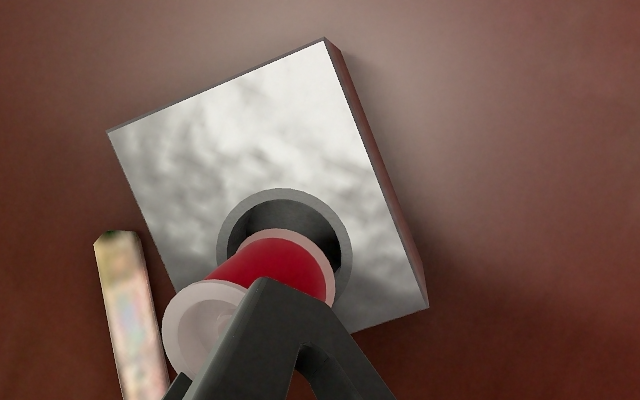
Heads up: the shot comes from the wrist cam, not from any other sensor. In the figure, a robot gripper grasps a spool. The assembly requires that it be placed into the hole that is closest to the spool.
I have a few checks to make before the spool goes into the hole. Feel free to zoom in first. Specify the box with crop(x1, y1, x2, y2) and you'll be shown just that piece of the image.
crop(180, 130, 450, 400)
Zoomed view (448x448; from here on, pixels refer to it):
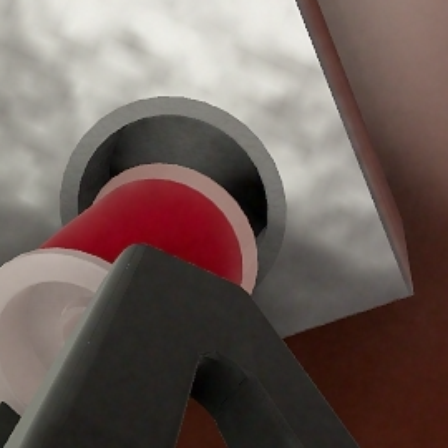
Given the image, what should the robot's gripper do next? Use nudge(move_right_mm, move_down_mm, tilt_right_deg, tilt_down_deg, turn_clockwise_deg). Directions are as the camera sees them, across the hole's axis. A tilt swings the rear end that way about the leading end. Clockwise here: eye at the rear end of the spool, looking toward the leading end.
nudge(-1.0, -3.5, 11, -7, 0)
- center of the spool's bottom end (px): (172, 248)
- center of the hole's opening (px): (171, 210)
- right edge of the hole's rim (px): (268, 213)
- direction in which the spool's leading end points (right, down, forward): [0.32, -0.28, 0.91]
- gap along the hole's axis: 4.9 mm
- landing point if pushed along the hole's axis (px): (179, 236)
